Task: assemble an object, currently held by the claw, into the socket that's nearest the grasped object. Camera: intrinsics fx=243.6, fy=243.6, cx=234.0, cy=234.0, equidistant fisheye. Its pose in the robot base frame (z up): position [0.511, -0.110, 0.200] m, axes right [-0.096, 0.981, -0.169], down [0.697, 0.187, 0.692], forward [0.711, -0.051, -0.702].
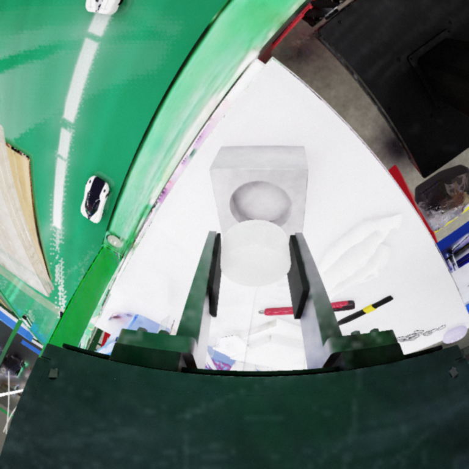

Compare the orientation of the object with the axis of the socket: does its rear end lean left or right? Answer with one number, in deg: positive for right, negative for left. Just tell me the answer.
7.9
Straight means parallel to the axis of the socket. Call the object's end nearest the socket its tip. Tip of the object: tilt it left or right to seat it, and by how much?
Right by 7.9°
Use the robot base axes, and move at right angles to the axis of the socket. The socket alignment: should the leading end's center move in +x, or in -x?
-x
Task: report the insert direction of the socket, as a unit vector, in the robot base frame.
[0.00, 0.00, -1.00]
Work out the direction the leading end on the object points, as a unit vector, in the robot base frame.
[-0.01, -0.14, -0.99]
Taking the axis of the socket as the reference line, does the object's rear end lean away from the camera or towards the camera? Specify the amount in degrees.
away, 1.2 degrees
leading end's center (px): (255, 243)
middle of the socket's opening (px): (260, 207)
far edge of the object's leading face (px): (251, 263)
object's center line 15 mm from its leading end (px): (255, 263)
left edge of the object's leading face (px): (222, 241)
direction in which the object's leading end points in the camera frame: [0.03, -0.72, 0.69]
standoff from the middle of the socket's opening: 31.1 mm
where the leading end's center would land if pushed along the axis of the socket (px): (259, 210)
